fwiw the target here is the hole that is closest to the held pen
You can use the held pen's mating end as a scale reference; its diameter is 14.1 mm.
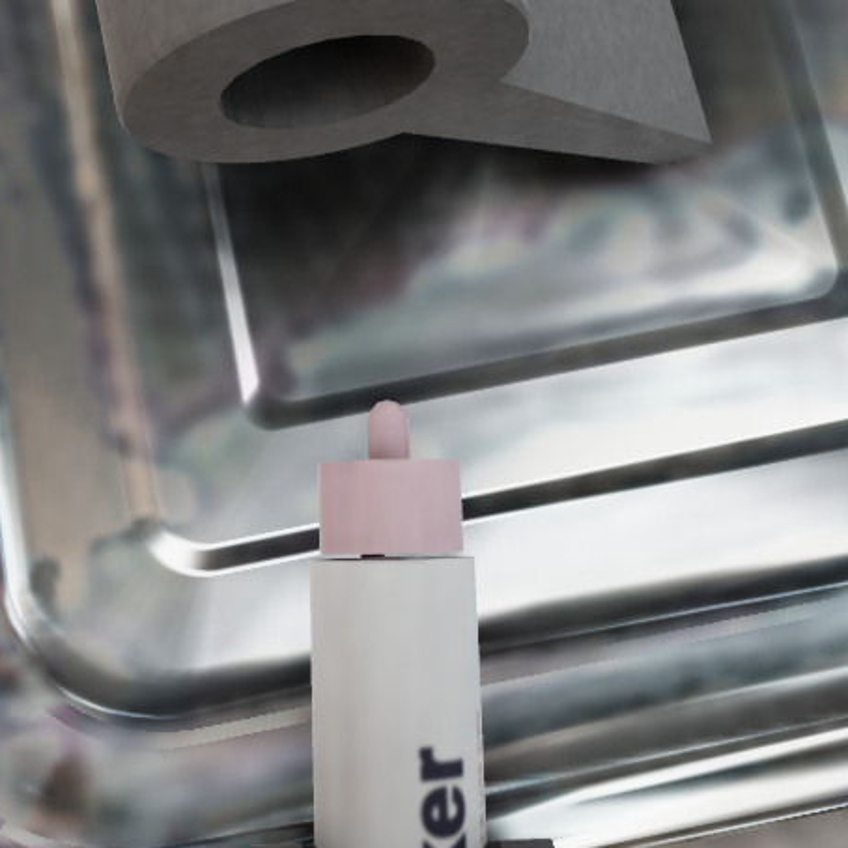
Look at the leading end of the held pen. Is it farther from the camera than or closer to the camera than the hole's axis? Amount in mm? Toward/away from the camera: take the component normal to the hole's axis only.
Farther, 20.6 mm
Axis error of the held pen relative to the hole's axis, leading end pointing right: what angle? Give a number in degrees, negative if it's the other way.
11
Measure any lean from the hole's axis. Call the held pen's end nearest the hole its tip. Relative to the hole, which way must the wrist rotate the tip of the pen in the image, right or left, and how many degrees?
Left, 11 degrees
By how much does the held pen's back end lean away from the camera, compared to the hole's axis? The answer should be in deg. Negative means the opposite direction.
2
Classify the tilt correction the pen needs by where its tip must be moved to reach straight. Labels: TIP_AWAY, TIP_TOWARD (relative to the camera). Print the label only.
TIP_AWAY
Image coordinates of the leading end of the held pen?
(387, 400)
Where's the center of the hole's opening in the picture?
(327, 85)
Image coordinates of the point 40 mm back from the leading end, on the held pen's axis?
(399, 818)
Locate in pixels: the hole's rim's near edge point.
(318, 41)
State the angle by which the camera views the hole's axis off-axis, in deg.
68 deg
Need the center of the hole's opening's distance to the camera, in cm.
11.7 cm
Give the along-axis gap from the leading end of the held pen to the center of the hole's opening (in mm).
26.3 mm
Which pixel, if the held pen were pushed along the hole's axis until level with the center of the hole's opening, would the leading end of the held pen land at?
(332, 158)
